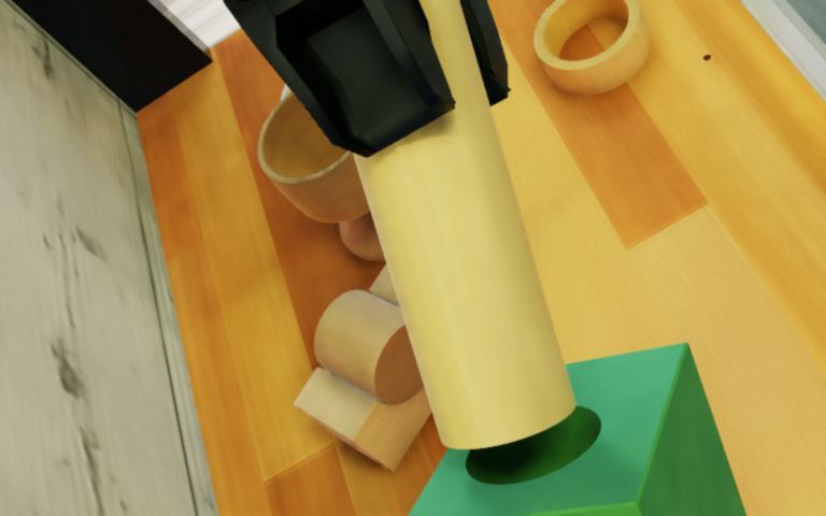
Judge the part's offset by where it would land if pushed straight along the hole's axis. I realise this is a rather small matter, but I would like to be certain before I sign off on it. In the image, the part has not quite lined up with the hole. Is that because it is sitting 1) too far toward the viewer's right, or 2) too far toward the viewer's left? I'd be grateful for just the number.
2

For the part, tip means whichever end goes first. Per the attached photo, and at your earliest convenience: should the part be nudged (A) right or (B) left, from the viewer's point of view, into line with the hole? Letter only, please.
A

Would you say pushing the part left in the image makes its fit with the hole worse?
Yes

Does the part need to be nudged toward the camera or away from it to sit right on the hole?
Away from it

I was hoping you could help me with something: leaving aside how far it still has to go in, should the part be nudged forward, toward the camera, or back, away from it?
back

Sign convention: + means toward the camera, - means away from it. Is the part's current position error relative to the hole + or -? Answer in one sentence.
The error is +.

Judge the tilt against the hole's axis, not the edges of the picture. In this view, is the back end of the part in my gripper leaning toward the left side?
No

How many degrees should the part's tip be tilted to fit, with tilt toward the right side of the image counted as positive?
5°

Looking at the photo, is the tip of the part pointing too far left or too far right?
It's pointing too far left.

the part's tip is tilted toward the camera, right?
yes
